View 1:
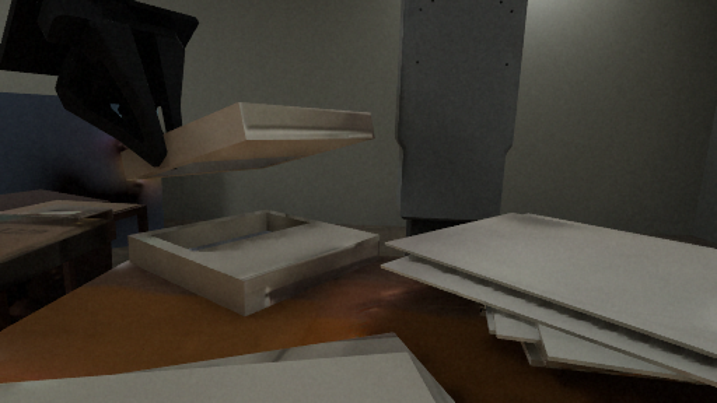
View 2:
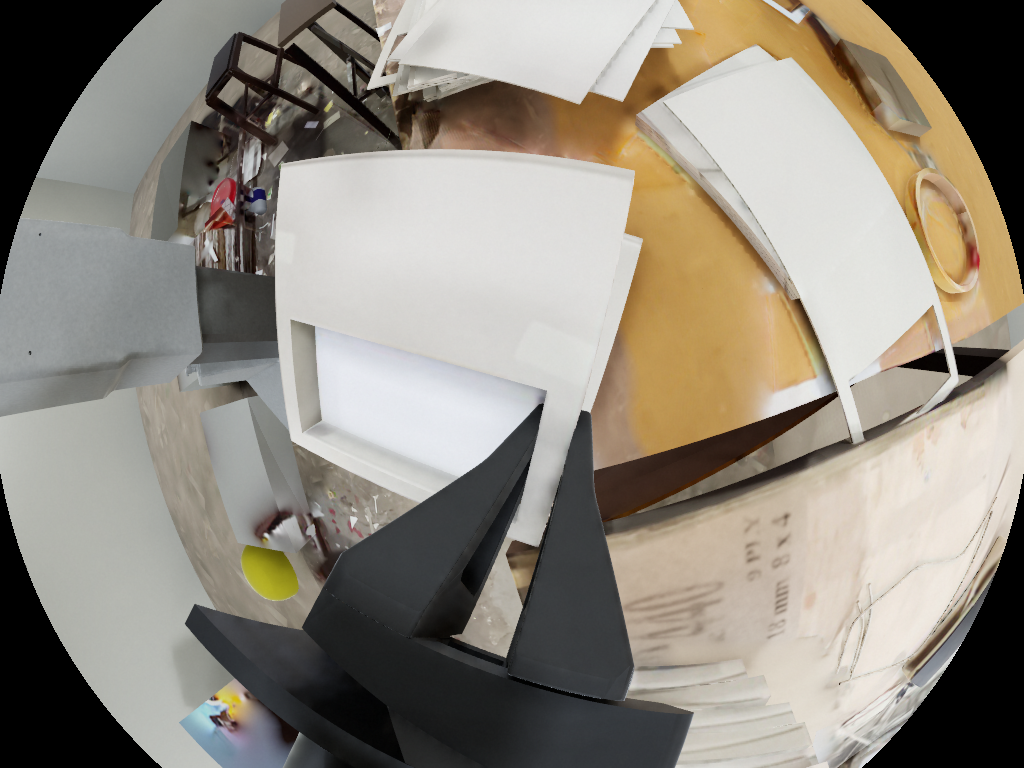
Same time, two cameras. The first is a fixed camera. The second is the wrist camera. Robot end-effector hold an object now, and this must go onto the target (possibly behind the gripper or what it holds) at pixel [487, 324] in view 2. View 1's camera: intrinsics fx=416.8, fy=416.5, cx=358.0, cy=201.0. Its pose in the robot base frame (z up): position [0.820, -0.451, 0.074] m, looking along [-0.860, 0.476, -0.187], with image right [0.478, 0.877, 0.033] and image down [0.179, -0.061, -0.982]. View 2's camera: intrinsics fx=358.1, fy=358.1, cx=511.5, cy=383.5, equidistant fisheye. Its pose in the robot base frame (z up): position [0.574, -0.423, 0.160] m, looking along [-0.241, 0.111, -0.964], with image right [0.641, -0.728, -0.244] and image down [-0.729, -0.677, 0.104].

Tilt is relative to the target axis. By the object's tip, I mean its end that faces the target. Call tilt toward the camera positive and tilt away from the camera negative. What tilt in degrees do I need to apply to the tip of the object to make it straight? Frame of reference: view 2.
-2°

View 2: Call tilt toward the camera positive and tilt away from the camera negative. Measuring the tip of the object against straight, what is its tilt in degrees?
+2°

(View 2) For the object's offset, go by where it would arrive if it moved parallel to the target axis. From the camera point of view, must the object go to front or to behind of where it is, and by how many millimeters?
To front, 6.8 mm

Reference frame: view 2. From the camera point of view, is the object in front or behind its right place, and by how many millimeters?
Behind, 6.8 mm

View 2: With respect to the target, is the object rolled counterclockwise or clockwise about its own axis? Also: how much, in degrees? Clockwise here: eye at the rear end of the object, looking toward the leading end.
3° counterclockwise

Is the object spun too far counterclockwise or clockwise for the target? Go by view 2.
Counterclockwise

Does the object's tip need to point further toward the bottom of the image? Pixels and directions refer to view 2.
Yes

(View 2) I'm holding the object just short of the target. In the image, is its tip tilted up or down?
Up

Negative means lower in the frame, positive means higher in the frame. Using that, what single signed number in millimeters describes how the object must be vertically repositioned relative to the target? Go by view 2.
+6.3 mm

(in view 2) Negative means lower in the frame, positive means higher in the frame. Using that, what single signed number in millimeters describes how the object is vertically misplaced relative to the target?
-6.3 mm
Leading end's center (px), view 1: [257, 158]
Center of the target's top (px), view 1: [258, 235]
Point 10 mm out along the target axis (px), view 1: [258, 220]
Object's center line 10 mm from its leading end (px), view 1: [254, 144]
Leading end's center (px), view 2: [421, 333]
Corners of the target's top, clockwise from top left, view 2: [420, 192], [644, 238], [565, 482], [364, 401]
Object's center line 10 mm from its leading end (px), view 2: [406, 340]
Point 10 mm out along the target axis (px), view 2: [480, 323]
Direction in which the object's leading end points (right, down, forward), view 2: [0.30, -0.36, 0.88]
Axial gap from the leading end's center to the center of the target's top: 5.15 cm
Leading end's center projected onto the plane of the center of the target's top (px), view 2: [472, 336]
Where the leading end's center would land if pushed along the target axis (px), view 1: [258, 231]

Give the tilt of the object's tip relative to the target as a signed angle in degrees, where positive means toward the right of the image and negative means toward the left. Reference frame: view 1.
+10°

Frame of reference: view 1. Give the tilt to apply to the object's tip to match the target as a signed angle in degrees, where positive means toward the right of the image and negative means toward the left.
-10°
